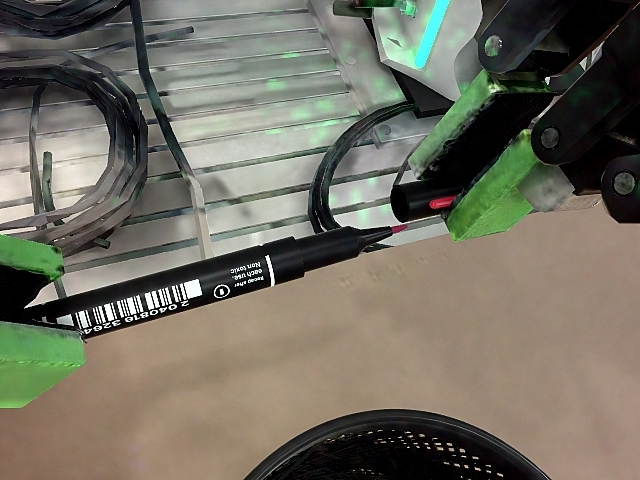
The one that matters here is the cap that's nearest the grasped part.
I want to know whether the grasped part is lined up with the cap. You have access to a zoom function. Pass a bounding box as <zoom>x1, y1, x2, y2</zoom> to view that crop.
<zoom>290, 150, 490, 350</zoom>
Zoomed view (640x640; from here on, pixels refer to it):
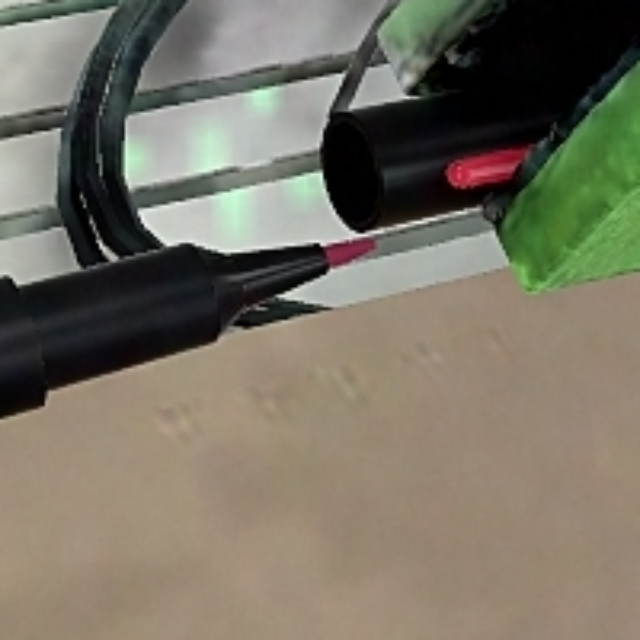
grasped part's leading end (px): (376, 243)
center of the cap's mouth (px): (350, 172)
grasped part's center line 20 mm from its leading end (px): (152, 305)
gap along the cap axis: 2.9 mm

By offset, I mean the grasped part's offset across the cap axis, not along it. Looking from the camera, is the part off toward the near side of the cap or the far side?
Near side

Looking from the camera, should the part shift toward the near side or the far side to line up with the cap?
Far side

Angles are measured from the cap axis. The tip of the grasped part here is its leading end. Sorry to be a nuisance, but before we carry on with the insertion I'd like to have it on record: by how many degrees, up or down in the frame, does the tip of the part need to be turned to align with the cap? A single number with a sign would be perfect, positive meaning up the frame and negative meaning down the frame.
-3°

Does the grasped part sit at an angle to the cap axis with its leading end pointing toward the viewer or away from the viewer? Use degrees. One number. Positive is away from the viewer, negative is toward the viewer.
-5

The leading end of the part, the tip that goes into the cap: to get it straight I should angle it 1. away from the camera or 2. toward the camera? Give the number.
1
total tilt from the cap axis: 6 deg
